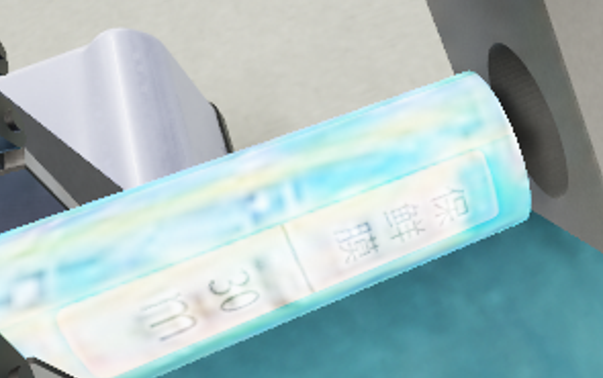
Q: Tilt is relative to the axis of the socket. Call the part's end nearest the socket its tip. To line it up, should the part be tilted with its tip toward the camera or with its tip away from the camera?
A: Tilt it 3° with its tip toward the camera.

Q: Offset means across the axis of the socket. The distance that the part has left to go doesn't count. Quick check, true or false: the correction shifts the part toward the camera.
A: True

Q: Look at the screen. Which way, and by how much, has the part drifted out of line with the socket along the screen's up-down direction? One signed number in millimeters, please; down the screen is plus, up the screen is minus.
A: +2.8 mm

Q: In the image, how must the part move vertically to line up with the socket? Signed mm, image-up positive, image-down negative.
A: +2.8 mm

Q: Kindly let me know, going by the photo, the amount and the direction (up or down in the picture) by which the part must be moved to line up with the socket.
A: Up, 2.8 mm

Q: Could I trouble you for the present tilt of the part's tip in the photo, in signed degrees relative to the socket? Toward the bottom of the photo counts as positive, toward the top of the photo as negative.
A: +3°

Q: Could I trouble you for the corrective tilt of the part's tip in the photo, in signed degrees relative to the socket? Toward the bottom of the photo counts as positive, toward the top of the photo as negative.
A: -3°
